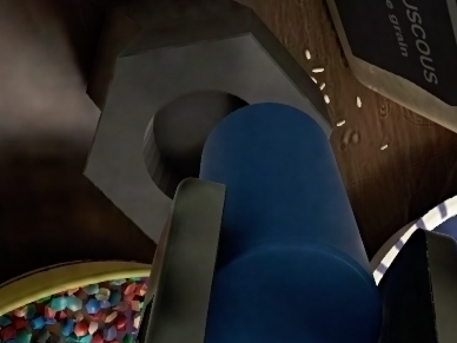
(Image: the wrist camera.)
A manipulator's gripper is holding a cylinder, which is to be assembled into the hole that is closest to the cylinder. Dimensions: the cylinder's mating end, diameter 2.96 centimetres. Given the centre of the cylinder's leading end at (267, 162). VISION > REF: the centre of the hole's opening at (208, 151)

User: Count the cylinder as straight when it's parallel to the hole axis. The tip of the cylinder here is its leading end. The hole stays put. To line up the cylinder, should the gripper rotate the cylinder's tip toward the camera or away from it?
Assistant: Rotate the tip 3° away from the camera.
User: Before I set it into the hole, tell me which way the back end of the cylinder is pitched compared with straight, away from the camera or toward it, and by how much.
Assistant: Away from the camera by 3°
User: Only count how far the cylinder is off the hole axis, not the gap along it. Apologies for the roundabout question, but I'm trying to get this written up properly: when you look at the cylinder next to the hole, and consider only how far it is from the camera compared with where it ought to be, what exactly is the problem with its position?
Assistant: It's too close to the camera
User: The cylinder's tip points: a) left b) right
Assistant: a
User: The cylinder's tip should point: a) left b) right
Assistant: b
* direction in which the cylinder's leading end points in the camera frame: [-0.11, -0.37, 0.92]
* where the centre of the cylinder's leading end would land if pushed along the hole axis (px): (266, 122)
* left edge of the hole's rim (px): (142, 145)
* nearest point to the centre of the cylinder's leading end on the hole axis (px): (199, 196)
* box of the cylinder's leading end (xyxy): [201, 100, 332, 220]
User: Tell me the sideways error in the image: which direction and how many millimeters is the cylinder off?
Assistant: Right, 14.6 mm
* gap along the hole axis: 29.8 mm
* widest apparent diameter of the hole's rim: 130 px
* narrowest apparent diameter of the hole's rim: 120 px
